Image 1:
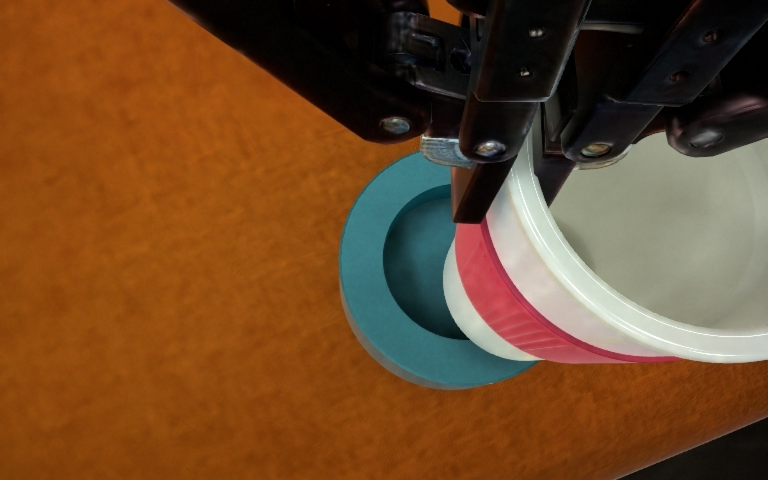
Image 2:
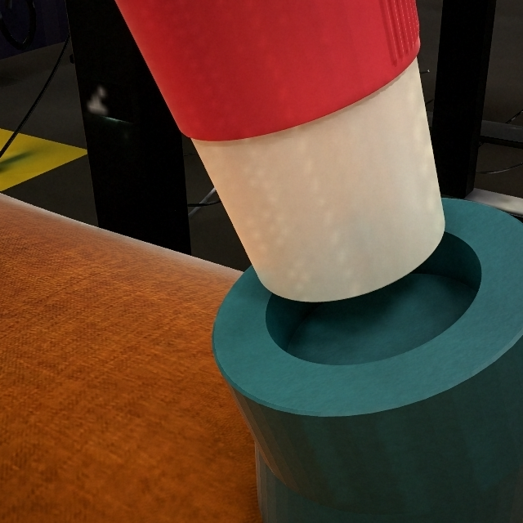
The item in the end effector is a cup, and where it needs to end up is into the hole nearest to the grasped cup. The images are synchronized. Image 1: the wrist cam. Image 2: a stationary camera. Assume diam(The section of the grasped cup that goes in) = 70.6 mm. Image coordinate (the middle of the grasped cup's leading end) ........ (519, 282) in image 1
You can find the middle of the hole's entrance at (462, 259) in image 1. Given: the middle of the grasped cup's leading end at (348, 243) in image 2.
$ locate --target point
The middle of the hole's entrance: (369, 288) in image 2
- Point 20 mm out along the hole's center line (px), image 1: (471, 248)
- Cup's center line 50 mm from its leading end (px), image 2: (307, 116)
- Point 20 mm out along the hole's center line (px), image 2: (352, 238)
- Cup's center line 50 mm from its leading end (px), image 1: (554, 257)
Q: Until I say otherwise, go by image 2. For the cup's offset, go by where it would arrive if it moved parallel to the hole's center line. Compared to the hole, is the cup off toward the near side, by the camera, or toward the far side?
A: Toward the far side, 26.6 mm.
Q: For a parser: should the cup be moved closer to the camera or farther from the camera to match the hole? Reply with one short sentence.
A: It should be moved closer to the camera.
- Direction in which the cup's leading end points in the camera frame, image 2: [0.32, 0.81, 0.50]
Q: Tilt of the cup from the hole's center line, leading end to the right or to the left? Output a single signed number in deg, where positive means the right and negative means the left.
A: 0
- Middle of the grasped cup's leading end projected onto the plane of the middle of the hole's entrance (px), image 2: (350, 249)
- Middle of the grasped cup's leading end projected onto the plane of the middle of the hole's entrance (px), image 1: (517, 283)
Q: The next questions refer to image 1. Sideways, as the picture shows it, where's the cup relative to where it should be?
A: Too far right
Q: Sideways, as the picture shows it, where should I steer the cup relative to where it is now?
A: Further left
